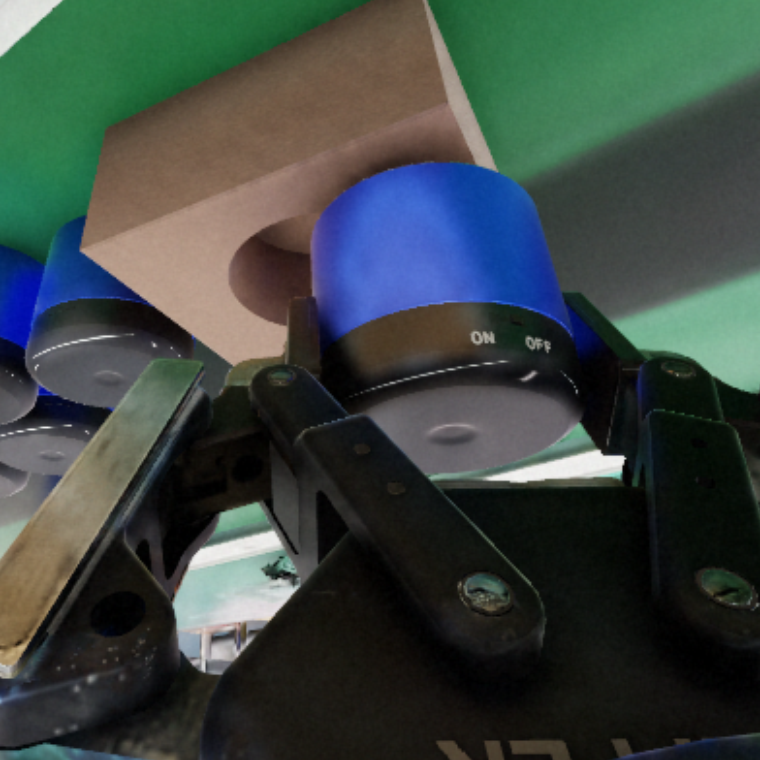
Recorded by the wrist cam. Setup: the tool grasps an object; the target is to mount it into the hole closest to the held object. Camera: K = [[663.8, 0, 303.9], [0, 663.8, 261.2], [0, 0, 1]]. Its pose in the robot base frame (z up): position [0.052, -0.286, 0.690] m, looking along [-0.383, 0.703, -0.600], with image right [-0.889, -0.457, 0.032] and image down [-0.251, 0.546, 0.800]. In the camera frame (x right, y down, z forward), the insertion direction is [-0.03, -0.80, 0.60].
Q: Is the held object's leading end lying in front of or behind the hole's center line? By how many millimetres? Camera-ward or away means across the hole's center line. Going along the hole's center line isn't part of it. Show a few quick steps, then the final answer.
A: Leading end at (422, 240), hole at (329, 278)
Gap along the axis ≈ 5.6 mm
Pushed straight in, it lands at (419, 224)
Its miss has a component of 42.4 px toward the viewer
Scale that way ≈ 2.13 px/mm
Offset = 42.4 / 2.13 = 19.9 mm
Answer: 19.9 mm in front
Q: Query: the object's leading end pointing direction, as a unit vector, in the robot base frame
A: [-0.02, -0.01, -1.00]
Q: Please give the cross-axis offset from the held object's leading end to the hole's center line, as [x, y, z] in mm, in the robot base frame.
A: [10.2, 32.0, 0.0]
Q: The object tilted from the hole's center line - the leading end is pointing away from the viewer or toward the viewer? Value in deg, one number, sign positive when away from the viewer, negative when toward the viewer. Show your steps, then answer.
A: Leading end at (422, 240)
50 mm back along its center line: (449, 418)
If it were straight, that would be at (453, 418)
The difference has a component of 0.4 px toward the viewer
At about 1.83 px/mm, that's 0.4 / 1.83 = 0.2 mm
Its tail end leans asin(0.2 / 50) = 0° that way
Answer: 0
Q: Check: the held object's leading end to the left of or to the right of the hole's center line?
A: Right
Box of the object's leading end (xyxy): [310, 159, 538, 302]
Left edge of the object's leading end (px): (311, 252)
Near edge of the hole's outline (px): (315, 212)
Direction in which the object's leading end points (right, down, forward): [-0.01, -0.80, 0.60]
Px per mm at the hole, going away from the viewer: 2.0
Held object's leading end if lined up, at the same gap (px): (330, 293)
